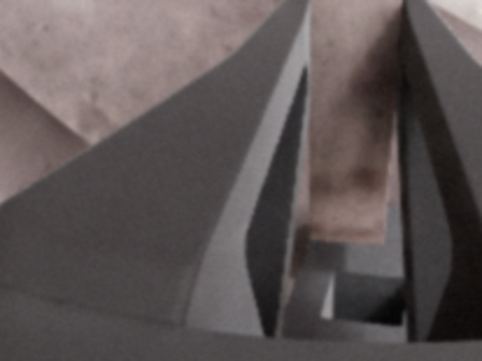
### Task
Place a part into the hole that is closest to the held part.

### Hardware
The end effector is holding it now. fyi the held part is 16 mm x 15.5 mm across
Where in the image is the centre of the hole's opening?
[366, 297]
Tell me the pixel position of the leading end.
[348, 219]
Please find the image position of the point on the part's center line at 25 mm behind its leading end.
[351, 135]
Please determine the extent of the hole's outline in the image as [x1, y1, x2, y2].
[320, 270, 408, 326]
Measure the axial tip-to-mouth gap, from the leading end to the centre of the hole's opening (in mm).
15.4
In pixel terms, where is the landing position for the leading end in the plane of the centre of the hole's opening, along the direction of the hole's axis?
[346, 269]
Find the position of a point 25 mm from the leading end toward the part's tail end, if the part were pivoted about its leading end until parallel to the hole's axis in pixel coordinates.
[352, 124]
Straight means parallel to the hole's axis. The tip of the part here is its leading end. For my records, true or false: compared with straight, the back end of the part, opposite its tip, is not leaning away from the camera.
True
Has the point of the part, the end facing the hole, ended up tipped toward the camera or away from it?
Away from it
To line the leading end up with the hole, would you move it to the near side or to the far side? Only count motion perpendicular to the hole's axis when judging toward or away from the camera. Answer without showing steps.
Near side
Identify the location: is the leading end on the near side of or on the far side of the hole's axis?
Far side
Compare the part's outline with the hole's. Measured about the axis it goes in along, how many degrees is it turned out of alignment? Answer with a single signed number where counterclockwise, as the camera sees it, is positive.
+5.9 degrees
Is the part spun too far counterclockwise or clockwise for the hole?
Counterclockwise
